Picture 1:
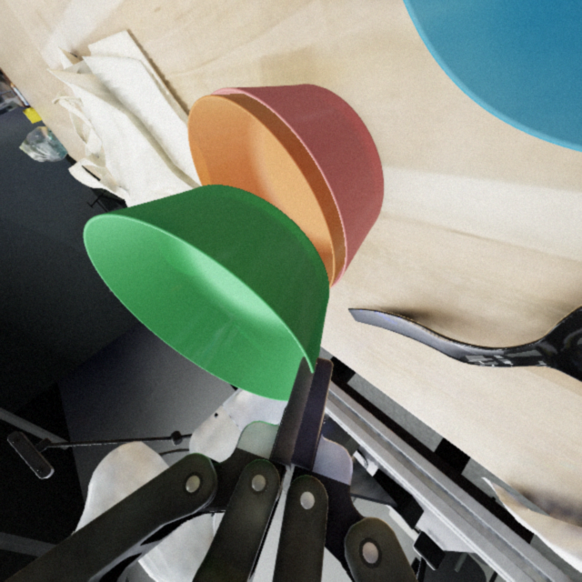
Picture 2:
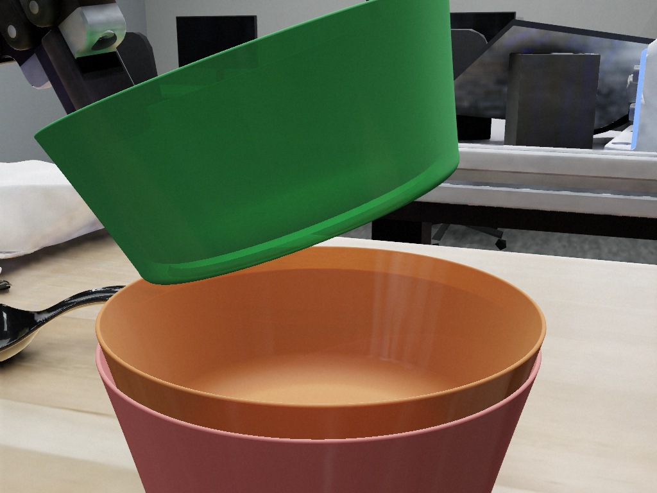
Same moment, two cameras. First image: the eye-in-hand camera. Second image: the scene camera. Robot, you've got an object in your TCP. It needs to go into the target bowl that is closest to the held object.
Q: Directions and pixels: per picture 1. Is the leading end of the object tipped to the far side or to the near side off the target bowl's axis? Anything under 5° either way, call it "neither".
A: far side
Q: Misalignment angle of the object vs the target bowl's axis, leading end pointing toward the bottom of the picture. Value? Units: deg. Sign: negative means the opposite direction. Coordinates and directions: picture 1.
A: -8.8
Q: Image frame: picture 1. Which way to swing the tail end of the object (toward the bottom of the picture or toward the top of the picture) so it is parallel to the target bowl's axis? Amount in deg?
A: up, 8.8°
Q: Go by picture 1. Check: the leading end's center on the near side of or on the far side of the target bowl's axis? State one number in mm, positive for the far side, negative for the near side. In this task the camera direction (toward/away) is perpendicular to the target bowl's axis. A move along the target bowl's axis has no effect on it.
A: 0
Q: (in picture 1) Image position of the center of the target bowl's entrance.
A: (256, 216)
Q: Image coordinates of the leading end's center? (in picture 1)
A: (251, 265)
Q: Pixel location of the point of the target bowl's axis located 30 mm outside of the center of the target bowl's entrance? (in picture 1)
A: (213, 245)
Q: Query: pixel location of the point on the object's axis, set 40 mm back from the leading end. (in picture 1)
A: (207, 317)
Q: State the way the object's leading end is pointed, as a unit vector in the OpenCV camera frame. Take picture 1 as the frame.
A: [0.45, -0.68, 0.58]
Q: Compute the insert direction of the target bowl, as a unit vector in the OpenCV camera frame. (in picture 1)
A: [0.71, -0.61, 0.35]
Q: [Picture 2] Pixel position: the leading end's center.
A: (301, 220)
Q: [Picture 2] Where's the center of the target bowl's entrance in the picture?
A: (321, 307)
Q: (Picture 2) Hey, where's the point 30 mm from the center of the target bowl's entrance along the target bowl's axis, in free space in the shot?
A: (321, 200)
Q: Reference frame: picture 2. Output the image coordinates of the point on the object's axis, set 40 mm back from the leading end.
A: (253, 88)
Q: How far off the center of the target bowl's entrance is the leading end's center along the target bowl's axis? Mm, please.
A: 20 mm
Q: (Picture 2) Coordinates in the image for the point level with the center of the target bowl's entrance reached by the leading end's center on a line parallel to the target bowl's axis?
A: (302, 284)
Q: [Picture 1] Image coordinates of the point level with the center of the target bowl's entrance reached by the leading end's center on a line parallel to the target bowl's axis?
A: (276, 246)
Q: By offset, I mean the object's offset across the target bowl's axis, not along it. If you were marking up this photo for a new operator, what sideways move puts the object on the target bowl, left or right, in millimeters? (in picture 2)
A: Right, 5 mm
